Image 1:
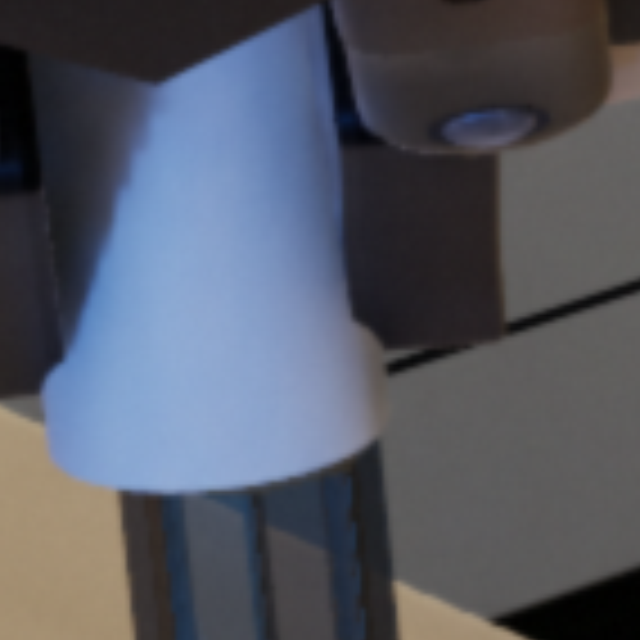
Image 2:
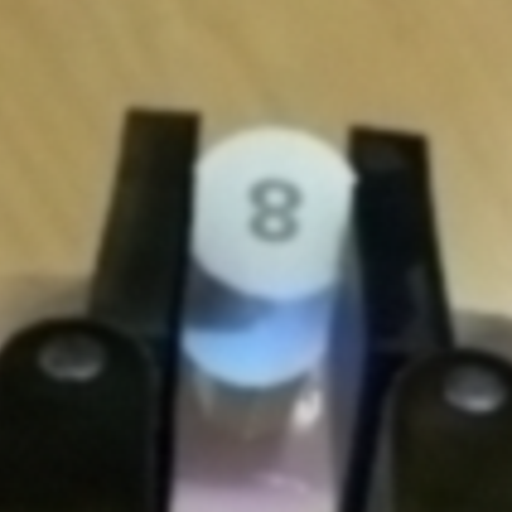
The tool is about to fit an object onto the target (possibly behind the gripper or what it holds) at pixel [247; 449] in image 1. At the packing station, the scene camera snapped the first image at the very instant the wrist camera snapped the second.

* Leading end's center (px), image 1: x=219, y=433
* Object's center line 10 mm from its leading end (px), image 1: x=198, y=249
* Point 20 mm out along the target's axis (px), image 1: x=207, y=78
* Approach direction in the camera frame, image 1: [0.10, 0.94, 0.34]
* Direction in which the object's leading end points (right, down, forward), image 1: [0.11, 0.94, 0.32]
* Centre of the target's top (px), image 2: x=265, y=328
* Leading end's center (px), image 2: x=254, y=307
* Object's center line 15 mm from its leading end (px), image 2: x=264, y=258
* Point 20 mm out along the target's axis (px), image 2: x=281, y=268
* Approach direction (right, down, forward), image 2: [-0.11, 0.31, 0.95]
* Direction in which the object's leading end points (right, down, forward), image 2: [-0.10, 0.33, 0.94]
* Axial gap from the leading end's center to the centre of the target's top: 0.2 mm
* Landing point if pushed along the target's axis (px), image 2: x=254, y=307
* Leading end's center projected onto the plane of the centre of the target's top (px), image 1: x=220, y=437

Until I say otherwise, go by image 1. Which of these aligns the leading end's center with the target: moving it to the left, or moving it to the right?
Right

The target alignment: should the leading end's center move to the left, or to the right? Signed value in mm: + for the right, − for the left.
1.4

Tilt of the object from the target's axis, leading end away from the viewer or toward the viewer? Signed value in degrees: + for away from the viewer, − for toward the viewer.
-1

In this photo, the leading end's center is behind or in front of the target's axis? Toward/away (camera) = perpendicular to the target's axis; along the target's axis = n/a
Behind

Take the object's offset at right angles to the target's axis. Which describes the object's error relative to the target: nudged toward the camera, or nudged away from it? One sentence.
It's nudged away from the camera.
